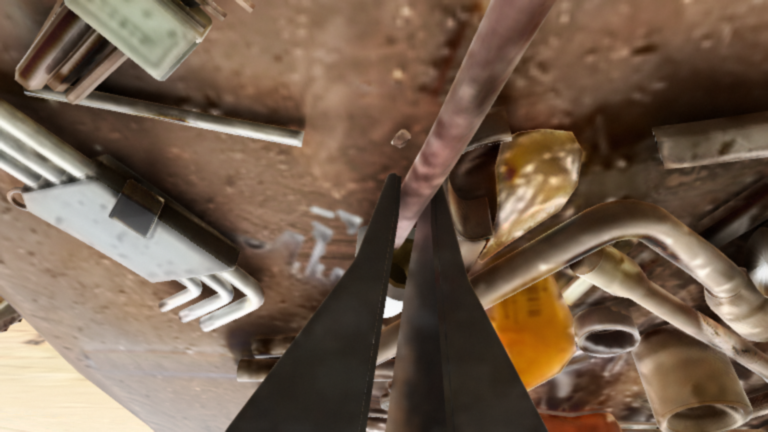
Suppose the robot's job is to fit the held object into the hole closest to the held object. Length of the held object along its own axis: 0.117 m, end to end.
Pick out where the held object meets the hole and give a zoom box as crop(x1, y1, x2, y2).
crop(320, 160, 470, 310)
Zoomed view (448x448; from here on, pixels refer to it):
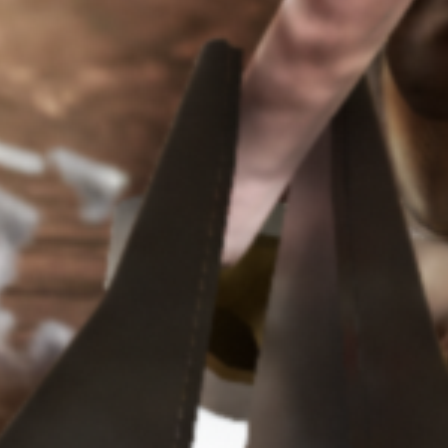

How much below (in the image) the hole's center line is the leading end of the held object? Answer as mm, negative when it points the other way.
-6

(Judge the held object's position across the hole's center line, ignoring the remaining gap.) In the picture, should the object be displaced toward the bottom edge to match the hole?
Yes

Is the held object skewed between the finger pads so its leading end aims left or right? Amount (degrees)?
0°

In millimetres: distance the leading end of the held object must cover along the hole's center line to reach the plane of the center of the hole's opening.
5 mm

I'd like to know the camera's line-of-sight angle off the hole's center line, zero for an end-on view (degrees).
16°

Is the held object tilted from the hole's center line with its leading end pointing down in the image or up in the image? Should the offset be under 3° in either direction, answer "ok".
Down

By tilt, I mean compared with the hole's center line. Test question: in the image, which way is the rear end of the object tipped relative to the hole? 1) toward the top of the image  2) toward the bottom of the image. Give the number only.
1

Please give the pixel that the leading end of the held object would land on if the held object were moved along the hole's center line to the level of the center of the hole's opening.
(200, 245)

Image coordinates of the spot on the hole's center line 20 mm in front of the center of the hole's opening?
(298, 262)

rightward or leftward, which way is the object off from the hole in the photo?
leftward

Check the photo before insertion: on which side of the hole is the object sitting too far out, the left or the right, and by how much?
The left, 5 mm

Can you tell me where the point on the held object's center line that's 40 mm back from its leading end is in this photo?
(304, 60)

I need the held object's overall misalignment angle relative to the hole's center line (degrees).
4°
